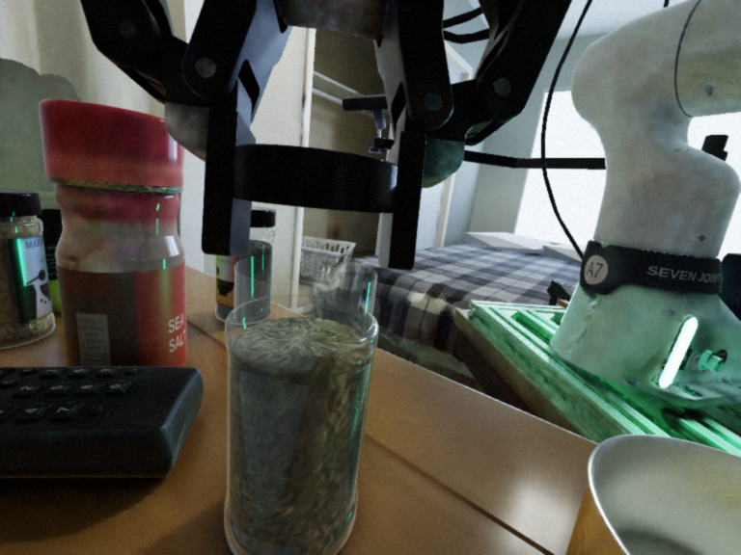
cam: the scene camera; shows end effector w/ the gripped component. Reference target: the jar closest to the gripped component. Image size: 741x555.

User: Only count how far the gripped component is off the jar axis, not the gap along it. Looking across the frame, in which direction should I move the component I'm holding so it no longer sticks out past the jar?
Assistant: To the left.

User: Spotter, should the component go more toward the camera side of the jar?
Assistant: Yes

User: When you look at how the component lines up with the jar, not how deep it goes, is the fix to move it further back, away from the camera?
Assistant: No

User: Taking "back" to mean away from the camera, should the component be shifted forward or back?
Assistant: forward
